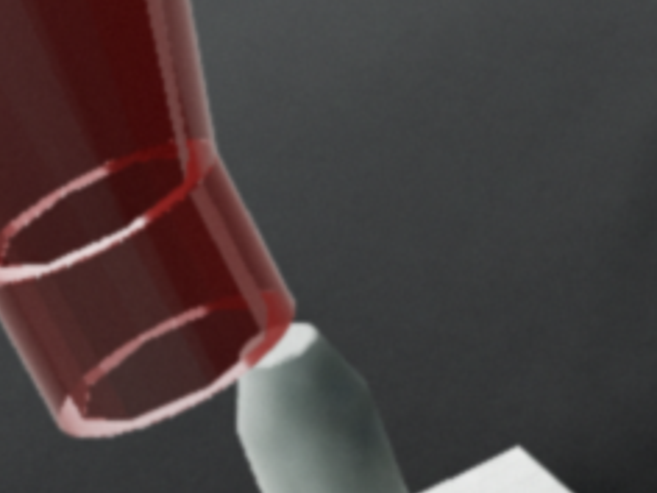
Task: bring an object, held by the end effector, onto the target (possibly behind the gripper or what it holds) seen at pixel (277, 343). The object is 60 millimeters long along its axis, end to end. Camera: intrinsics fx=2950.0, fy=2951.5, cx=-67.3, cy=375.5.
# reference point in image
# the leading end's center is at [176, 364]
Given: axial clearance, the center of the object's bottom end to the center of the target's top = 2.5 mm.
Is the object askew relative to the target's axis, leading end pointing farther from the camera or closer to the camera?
closer
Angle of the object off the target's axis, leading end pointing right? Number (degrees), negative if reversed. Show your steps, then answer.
Leading end at [176, 364]
30 mm back along its center line: [39, 108]
If it were straight, that would be at [71, 105]
The difference has a component of 32.0 px left
At about 10.33 px/mm, that's 32.0 / 10.33 = 3.1 mm
Its top leans asin(3.1 / 30) = 6° that way, so its leading end points right
=> 6
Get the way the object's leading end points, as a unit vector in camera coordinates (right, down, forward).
[0.47, 0.83, 0.30]
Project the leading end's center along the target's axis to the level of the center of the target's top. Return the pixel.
[184, 385]
